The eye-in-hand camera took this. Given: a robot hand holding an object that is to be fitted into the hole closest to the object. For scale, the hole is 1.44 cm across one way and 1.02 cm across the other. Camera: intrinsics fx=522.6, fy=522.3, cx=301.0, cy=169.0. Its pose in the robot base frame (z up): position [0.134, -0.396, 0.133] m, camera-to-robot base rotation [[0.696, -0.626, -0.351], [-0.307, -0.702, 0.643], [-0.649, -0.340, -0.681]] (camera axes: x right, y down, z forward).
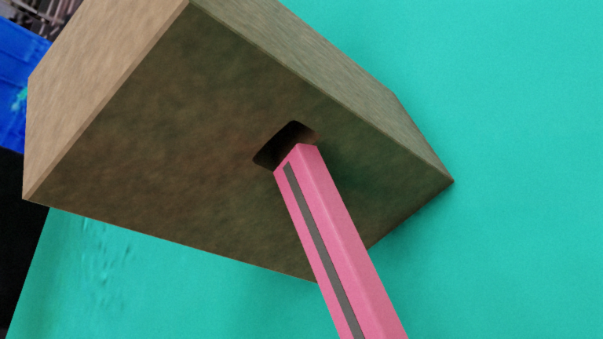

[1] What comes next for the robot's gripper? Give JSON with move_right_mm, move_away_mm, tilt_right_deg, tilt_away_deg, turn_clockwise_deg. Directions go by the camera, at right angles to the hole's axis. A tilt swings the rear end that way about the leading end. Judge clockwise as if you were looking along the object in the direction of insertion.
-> {"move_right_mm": -0.6, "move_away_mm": -1.6, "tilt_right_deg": 0, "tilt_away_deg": -8, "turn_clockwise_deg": 14}
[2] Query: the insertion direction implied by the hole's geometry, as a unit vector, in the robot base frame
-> [0.00, 1.00, 0.00]
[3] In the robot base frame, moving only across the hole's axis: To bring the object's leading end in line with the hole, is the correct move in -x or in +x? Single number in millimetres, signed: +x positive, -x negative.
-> 0.2
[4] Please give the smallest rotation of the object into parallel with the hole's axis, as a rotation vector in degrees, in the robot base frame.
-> [-7, 0, 3]
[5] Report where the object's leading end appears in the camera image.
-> (293, 159)
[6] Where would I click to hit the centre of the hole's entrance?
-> (285, 147)
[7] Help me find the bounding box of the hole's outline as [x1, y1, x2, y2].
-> [248, 117, 322, 175]
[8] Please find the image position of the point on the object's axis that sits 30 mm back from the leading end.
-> (345, 276)
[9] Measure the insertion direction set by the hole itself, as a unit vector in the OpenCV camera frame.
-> [-0.31, -0.70, 0.64]
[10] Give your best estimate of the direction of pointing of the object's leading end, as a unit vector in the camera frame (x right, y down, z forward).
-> [-0.34, -0.77, 0.54]
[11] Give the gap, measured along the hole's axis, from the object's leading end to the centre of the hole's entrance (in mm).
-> 2.7 mm
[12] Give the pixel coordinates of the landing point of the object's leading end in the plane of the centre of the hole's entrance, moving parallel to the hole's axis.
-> (289, 150)
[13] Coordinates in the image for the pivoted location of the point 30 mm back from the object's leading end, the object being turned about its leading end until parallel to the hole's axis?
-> (340, 268)
